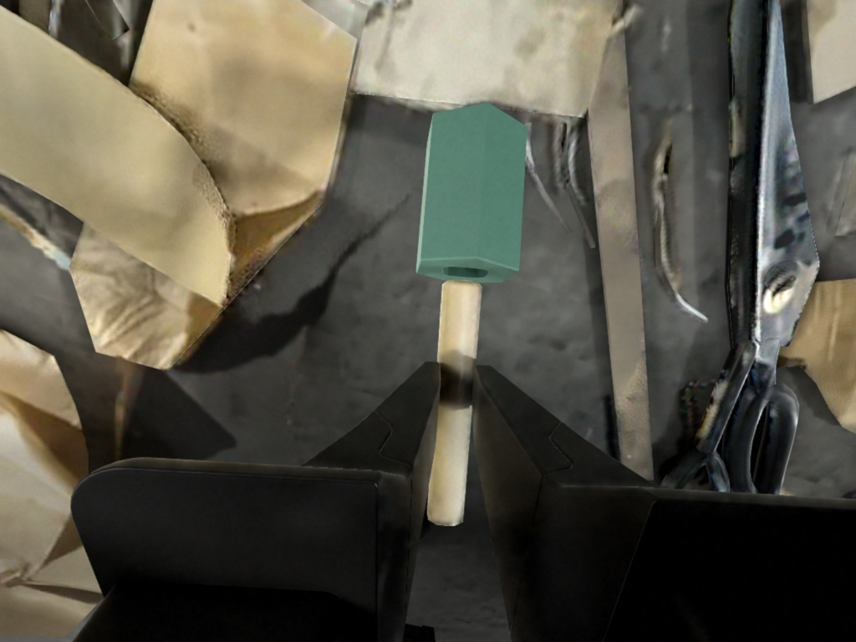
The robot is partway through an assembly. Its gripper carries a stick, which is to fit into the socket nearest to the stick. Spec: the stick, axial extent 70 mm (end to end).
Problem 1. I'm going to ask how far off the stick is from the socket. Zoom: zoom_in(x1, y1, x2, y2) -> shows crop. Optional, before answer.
zoom_in(340, 200, 570, 430)
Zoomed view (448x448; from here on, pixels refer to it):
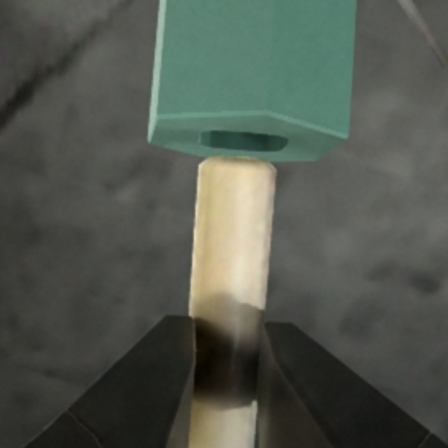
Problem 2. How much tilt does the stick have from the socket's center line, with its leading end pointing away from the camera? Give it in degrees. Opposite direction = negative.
-16
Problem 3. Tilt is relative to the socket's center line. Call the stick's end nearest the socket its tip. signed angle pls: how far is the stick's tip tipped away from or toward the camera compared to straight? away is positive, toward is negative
-16°
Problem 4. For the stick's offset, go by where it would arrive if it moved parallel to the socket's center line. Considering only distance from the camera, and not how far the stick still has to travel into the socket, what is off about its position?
It is too close to the camera
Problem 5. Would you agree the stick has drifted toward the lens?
Yes
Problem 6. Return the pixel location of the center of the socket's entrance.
(242, 141)
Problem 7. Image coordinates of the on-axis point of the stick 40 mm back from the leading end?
(218, 431)
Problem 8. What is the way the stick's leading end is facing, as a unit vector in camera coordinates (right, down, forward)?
[0.06, -0.99, -0.16]
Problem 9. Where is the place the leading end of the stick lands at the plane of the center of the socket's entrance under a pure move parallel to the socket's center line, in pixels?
(240, 130)
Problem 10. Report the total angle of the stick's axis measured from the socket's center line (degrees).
16°
